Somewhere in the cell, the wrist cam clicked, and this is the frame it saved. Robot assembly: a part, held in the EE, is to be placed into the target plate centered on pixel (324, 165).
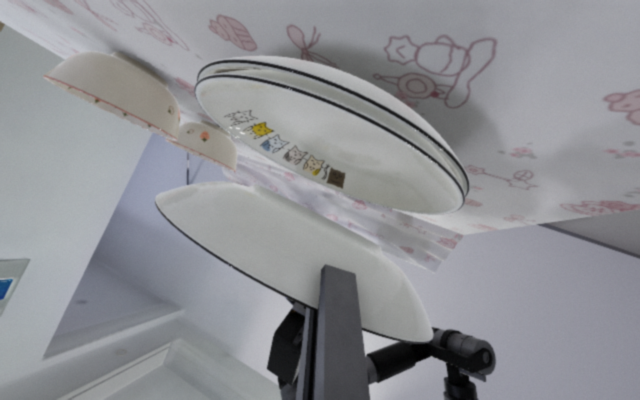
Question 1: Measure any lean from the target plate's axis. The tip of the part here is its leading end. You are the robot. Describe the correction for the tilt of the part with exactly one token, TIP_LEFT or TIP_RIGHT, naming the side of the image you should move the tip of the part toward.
TIP_LEFT
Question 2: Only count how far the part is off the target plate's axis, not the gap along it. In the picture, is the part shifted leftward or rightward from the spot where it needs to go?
It's shifted rightward.
